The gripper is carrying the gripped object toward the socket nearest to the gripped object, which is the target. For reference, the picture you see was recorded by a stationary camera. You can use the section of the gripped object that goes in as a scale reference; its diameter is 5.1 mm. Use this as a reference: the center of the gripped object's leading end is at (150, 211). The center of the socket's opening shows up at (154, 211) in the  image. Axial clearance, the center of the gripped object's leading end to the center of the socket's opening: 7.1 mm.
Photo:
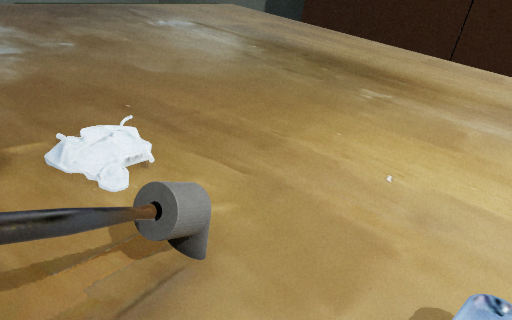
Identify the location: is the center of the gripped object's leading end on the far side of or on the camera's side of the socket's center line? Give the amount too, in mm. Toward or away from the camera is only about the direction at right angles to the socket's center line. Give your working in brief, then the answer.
Leading end at (150, 211), socket at (154, 211)
Gap along the axis ≈ 7.1 mm
Pushed straight in, it lands at (165, 210)
Its miss has a component of 10.8 px towards the camera
Scale that way ≈ 2.25 px/mm
Offset = 10.8 / 2.25 = 4.8 mm
So: camera's side, 4.8 mm
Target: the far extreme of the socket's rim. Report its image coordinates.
(146, 211)
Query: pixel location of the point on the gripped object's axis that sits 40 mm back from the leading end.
(31, 224)
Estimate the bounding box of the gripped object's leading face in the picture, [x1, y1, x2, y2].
[144, 203, 156, 219]
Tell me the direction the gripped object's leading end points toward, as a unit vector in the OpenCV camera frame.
[0.47, 0.04, 0.88]
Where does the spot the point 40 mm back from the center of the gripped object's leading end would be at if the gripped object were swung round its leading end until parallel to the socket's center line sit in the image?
(32, 220)
